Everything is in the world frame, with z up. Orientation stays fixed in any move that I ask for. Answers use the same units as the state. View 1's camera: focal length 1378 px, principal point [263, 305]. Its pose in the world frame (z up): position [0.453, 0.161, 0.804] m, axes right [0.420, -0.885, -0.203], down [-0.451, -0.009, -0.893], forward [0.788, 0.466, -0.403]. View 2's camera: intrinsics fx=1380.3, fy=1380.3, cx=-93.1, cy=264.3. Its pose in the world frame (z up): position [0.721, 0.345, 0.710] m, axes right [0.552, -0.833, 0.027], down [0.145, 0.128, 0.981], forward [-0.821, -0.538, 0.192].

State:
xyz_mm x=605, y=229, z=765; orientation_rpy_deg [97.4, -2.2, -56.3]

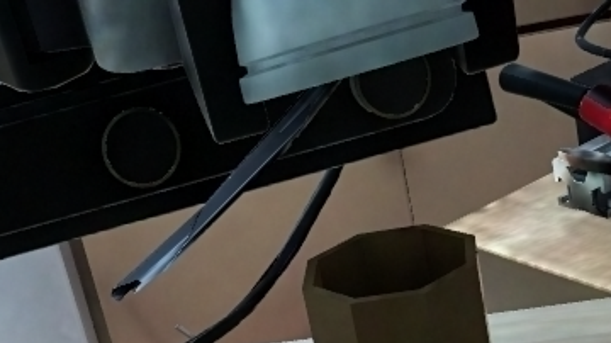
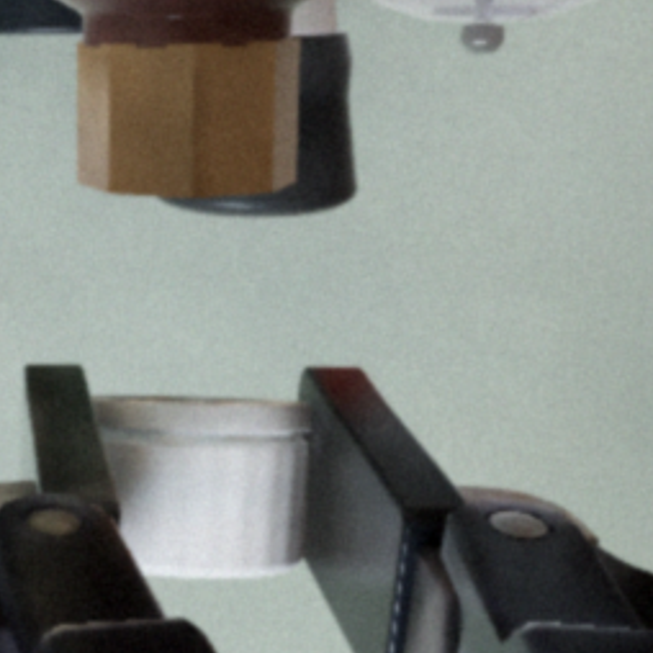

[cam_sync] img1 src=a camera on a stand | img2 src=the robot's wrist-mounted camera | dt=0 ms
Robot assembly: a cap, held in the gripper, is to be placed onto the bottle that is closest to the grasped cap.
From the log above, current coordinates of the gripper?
x=605, y=229, z=765
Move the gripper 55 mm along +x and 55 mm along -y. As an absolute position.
x=660, y=174, z=765
